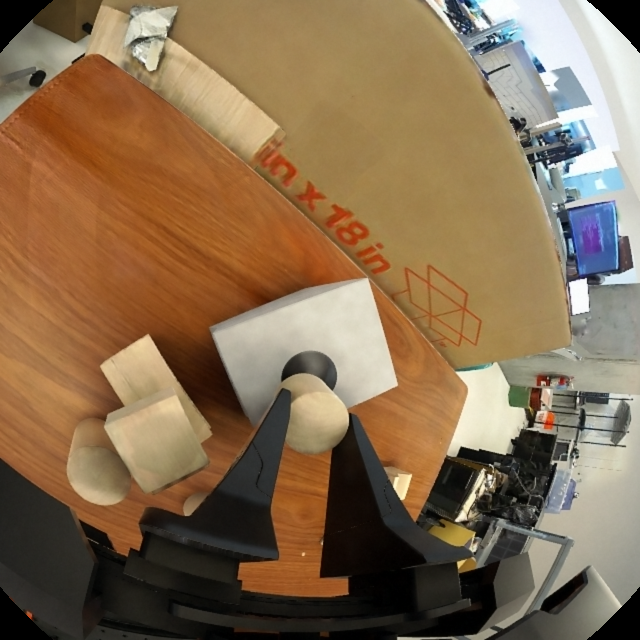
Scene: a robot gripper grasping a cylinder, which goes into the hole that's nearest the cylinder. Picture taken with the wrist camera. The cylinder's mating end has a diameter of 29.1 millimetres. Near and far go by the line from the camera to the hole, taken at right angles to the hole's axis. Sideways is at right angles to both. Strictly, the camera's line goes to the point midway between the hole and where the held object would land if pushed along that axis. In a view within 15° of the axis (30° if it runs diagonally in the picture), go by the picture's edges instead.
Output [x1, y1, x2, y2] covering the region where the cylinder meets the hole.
[220, 290, 390, 460]
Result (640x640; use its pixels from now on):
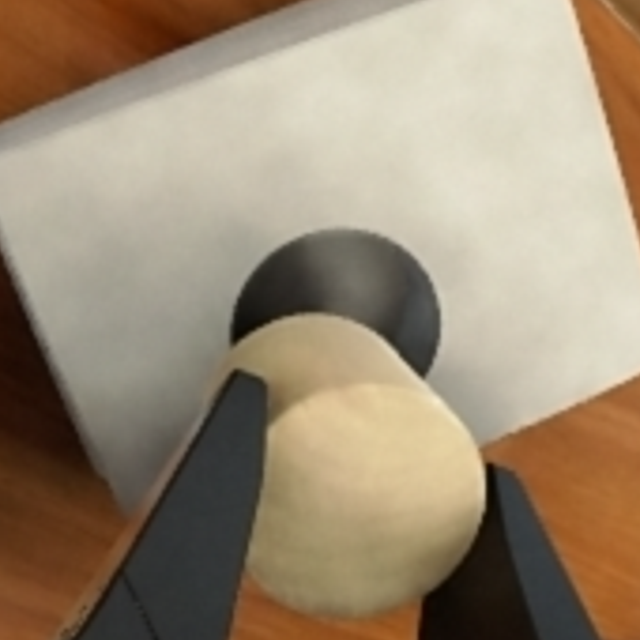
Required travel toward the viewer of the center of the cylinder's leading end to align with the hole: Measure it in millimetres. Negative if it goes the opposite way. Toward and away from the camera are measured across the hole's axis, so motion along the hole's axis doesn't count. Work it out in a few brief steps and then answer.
Leading end at (308,415), hole at (337,332)
Gap along the axis ≈ 8.1 mm
Pushed straight in, it lands at (298,395)
Its miss has a component of 34.7 px away from the viewer
Scale that way ≈ 6.58 px/mm
Offset = 34.7 / 6.58 = 5.3 mm
=> 5.3
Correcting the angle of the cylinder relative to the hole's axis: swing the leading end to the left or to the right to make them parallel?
Right
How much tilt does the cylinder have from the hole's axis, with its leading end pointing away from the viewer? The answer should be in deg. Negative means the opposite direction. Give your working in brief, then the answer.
Leading end at (308,415)
30 mm back along its center line: (363,507)
If it were straight, that would be at (358,513)
The difference has a component of 2.4 px toward the viewer
At about 7.89 px/mm, that's 2.4 / 7.89 = 0.3 mm
Its back end leans asin(0.3 / 30) = 1° that way, so its leading end points away from the viewer
=> 1
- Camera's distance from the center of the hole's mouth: 15.3 cm
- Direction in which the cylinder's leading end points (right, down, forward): [-0.26, -0.07, 0.96]
